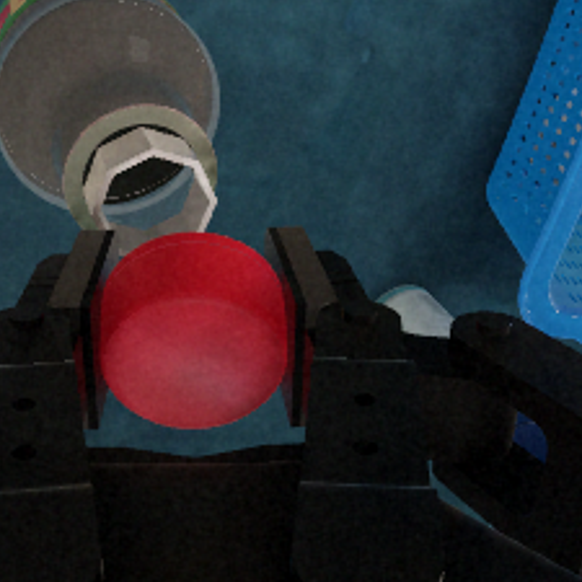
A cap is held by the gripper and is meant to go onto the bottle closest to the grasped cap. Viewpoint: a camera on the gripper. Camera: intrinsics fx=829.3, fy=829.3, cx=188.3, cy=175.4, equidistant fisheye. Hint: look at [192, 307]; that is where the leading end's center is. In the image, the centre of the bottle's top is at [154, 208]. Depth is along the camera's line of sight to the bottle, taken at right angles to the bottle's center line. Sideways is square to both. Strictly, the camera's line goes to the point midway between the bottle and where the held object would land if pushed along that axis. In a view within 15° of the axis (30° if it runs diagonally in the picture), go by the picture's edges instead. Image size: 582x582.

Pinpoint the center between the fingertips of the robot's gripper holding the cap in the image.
[192, 288]
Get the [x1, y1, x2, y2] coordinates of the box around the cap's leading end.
[102, 230, 283, 373]
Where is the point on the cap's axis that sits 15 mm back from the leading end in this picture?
[193, 366]
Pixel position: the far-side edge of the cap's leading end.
[222, 369]
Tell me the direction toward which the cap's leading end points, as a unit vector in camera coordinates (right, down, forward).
[-0.01, -0.48, 0.88]
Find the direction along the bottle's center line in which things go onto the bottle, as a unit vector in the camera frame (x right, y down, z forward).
[-0.24, -0.39, 0.89]
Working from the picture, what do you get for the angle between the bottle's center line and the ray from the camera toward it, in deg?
28.3°
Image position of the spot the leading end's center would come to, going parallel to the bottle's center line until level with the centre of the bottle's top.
[157, 229]
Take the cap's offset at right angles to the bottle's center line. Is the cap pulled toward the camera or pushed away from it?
pushed
